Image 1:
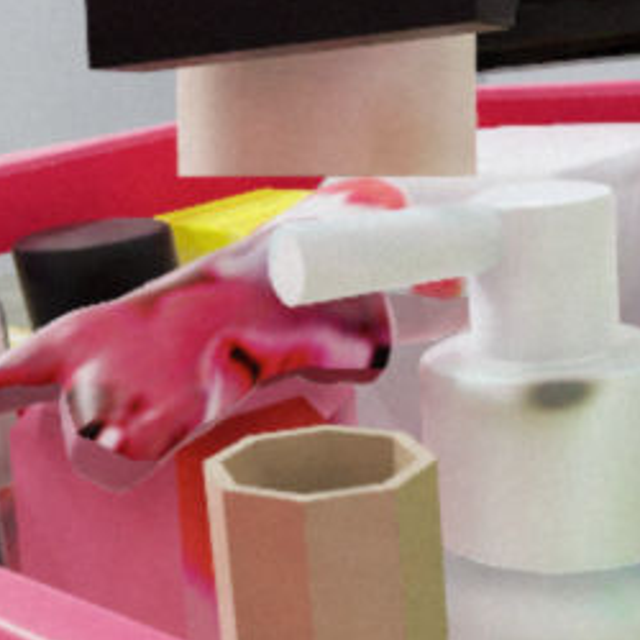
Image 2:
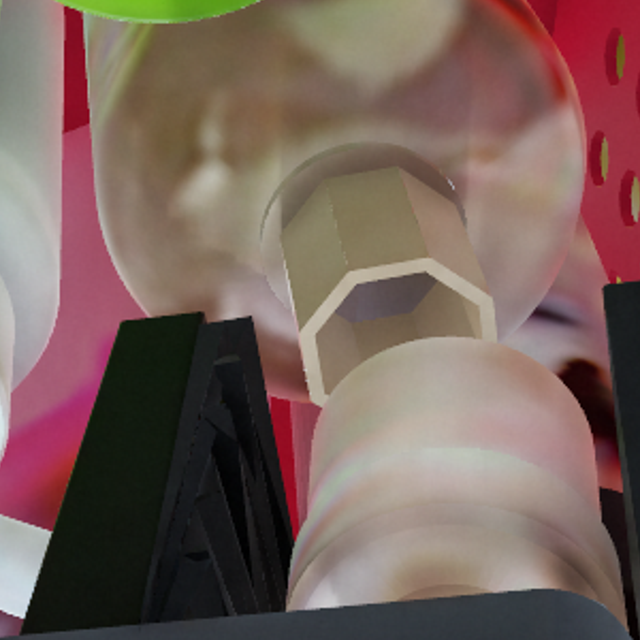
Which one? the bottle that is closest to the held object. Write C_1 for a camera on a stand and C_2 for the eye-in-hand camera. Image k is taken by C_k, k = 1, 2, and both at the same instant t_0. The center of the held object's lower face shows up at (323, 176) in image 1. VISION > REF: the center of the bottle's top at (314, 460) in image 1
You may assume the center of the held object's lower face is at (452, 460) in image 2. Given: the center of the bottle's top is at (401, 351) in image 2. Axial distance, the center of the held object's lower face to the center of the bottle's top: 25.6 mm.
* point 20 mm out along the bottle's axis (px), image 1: (296, 239)

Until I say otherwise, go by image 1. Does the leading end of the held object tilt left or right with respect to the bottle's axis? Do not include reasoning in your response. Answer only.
left

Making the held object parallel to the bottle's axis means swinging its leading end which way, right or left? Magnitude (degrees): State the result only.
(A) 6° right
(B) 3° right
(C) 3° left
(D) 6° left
A

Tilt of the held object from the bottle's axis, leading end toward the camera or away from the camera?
toward

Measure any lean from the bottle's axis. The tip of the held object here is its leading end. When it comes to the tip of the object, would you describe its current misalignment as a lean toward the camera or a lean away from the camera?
Toward
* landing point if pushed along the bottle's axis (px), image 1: (346, 468)
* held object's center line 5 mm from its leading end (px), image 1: (325, 114)
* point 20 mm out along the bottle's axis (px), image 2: (434, 462)

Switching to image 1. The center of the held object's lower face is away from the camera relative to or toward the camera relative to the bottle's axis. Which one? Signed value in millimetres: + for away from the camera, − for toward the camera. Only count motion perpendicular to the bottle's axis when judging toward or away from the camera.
-2.7

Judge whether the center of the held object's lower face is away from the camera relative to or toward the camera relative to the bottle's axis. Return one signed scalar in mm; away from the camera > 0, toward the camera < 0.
-2.7
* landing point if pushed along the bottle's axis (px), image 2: (407, 316)
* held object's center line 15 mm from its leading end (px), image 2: (447, 565)

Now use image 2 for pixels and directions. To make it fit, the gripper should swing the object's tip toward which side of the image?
Left

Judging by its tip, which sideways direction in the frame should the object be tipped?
Left
